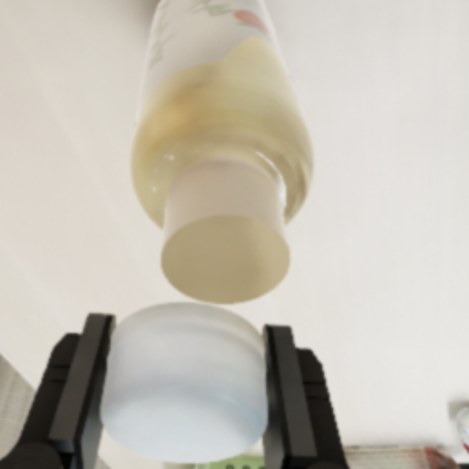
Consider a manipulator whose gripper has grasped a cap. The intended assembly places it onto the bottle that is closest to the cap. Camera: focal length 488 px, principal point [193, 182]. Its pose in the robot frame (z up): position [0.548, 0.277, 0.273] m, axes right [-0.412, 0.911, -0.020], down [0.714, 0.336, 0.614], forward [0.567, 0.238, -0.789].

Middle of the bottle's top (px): [225, 263]
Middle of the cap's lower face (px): [187, 350]
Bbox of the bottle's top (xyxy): [160, 214, 290, 304]
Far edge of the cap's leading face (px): [189, 390]
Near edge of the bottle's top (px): [226, 214]
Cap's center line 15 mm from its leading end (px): [184, 405]
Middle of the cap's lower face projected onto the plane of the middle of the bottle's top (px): [189, 300]

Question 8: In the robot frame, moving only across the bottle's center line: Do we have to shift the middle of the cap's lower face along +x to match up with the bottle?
No

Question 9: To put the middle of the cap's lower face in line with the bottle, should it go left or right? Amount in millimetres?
10.2 mm right

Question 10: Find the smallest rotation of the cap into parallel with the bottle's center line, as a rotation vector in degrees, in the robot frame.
[-1, -1, 0]

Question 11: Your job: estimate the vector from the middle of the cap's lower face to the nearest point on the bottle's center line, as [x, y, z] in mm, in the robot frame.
[-18.6, 2.5, 0.0]

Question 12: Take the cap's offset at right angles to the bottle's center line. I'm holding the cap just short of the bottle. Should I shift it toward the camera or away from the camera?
I should shift it toward the camera.

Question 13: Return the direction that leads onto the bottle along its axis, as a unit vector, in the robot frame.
[0.00, 0.00, -1.00]

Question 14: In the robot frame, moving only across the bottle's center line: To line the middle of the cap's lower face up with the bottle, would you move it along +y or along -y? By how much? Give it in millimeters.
2.5 mm +y
